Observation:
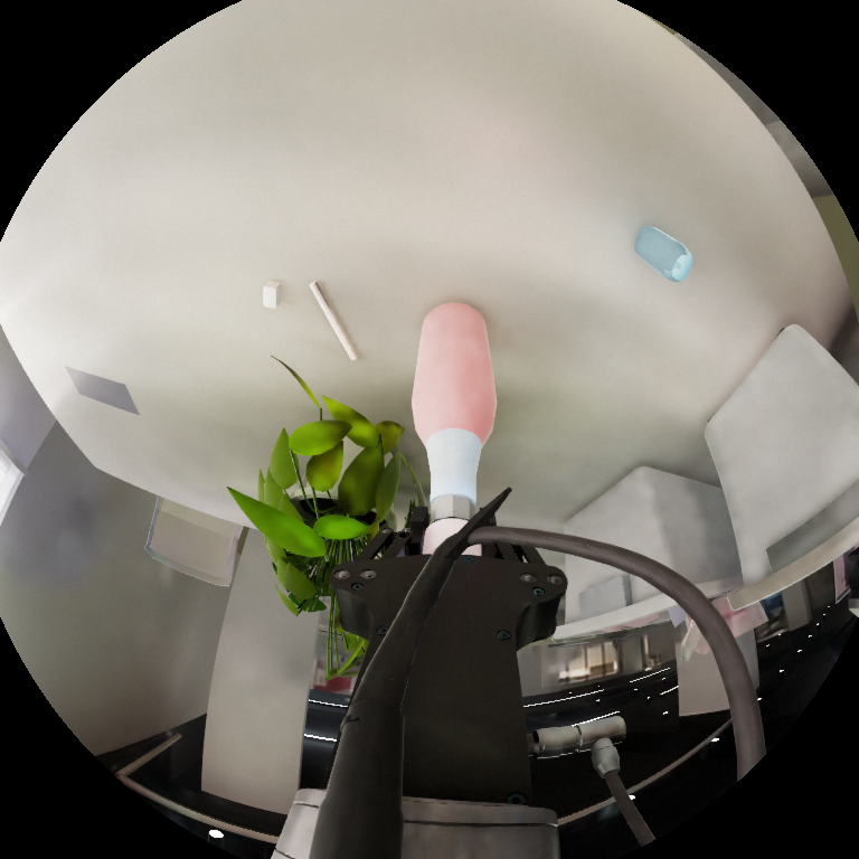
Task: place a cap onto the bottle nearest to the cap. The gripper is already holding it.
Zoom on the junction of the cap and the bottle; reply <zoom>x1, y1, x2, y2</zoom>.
<zoom>410, 460, 530, 580</zoom>
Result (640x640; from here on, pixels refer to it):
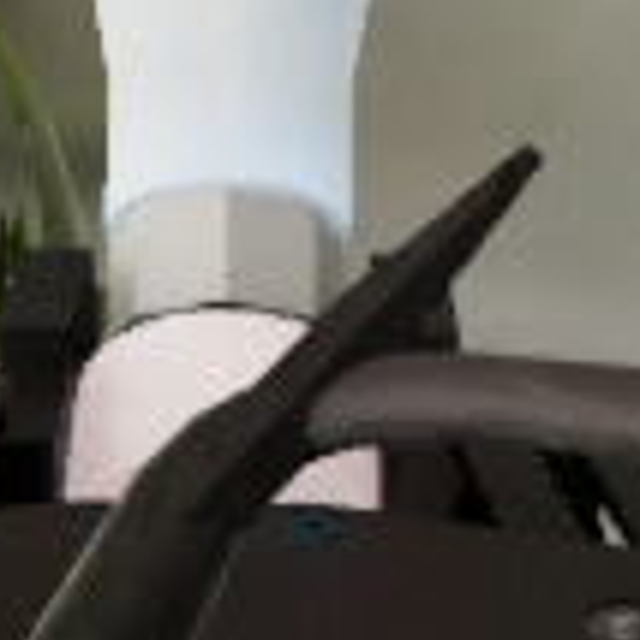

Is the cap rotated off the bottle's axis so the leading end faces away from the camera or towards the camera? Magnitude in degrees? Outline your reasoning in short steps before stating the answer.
If it were straight, the cap would be seen about 68° from end-on
It's seen about 53° from end-on
Its back end leans 68 - 53 = 15° towards the camera, so its leading end points away from the camera
=> away, 15 degrees

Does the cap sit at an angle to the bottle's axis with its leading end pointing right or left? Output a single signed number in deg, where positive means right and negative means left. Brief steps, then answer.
Leading end at (226, 405)
10 mm back along its center line: (223, 486)
If it were straight, that would be at (224, 498)
The difference has a component of 1.5 px left
At about 10.4 px/mm, that's 1.5 / 10.4 = 0.1 mm
Its back end leans asin(0.1 / 10) = 1° that way, so its leading end points right
=> 1

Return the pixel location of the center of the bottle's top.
(225, 350)

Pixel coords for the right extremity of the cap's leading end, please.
(377, 408)

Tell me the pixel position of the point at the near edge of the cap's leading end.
(229, 311)

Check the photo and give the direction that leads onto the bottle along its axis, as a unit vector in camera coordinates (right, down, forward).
[0.06, -0.76, 0.65]

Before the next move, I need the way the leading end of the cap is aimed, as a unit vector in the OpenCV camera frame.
[0.08, -0.56, 0.82]

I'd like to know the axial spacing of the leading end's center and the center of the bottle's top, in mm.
7.0 mm

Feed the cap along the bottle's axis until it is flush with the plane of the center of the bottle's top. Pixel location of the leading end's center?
(228, 342)
